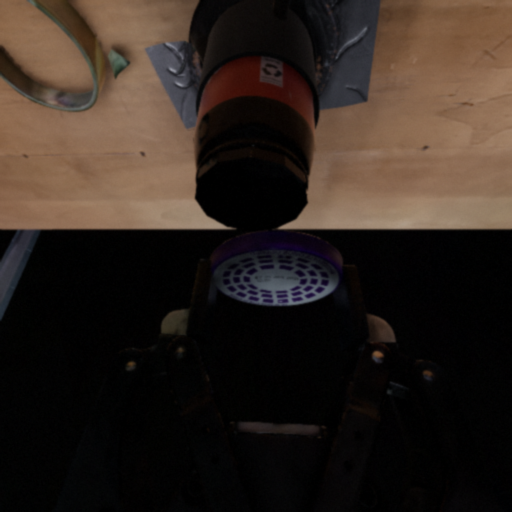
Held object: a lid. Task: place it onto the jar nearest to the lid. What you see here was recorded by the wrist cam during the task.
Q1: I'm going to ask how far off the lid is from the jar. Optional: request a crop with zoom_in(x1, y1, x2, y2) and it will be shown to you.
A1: zoom_in(120, 100, 390, 370)
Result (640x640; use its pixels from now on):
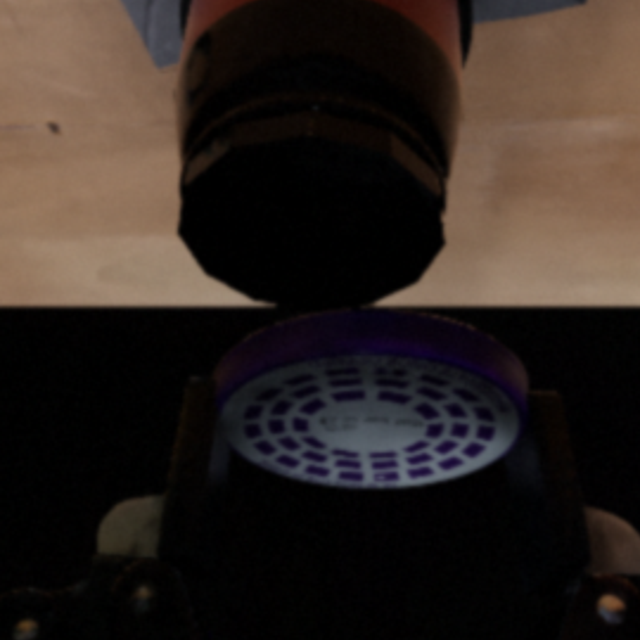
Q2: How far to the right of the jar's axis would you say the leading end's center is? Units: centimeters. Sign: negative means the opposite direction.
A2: 1.38
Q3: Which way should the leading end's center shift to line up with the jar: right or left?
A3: Left
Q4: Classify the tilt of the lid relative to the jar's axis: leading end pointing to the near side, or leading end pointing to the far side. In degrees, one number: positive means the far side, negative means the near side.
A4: 3
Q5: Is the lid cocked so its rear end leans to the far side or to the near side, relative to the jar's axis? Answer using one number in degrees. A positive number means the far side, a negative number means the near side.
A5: -3
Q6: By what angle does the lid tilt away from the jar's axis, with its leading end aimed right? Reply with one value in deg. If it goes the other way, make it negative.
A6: 0
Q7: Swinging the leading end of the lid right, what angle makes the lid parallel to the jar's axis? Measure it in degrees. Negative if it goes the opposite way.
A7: 0
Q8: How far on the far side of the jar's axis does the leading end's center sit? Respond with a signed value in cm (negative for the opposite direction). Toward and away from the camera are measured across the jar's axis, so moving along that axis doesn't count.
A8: 1.17
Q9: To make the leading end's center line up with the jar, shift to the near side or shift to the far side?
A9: Near side
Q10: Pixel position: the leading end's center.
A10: (367, 398)
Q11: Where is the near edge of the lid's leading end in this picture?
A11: (378, 307)
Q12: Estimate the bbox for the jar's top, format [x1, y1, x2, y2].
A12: [178, 135, 445, 311]
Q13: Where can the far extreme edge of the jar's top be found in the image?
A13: (313, 311)
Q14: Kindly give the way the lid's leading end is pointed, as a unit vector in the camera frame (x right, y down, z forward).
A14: [0.04, -0.86, 0.51]
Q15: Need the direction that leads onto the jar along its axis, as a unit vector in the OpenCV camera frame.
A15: [0.04, -0.89, 0.46]
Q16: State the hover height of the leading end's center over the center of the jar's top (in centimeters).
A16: 3.38
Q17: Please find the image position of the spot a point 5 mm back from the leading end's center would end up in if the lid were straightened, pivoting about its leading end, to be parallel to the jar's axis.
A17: (367, 419)
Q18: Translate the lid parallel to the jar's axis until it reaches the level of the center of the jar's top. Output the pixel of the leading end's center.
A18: (368, 272)
